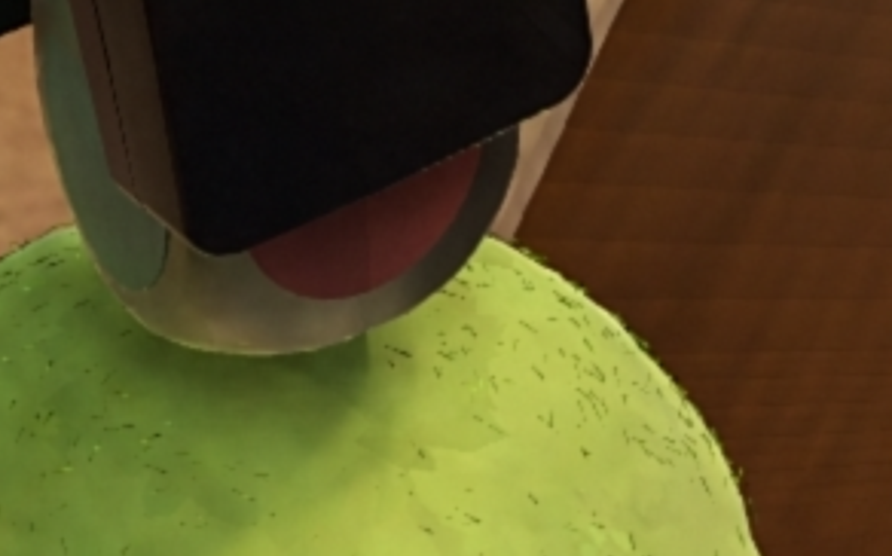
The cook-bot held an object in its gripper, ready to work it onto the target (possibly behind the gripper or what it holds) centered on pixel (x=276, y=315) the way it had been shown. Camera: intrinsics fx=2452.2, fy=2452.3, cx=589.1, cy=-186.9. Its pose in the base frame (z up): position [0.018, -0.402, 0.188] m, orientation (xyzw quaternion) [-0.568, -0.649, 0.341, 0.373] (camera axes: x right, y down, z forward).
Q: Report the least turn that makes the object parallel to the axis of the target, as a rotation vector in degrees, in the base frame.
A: [-9, 7, 0]

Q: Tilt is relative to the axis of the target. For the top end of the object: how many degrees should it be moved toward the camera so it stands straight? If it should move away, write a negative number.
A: +8°

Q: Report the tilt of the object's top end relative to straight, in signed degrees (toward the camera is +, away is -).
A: -8°

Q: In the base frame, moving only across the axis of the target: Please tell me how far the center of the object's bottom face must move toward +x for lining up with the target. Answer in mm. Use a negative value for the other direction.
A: -2.3

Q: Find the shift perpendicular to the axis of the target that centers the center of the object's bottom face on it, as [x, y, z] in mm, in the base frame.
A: [-2.3, -0.3, 0.0]

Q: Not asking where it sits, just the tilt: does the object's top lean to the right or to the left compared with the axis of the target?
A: left

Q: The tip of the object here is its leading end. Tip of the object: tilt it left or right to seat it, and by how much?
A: Left by 7°

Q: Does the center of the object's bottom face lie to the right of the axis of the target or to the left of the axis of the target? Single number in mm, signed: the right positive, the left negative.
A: -0.1

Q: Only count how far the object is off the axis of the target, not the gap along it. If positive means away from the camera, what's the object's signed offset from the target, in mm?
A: -2.3 mm

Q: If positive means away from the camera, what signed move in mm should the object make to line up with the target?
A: +2.3 mm
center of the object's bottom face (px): (277, 248)
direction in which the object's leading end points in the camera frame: [0.04, 0.93, 0.37]

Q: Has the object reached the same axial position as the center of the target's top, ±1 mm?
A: no
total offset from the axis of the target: 2.3 mm
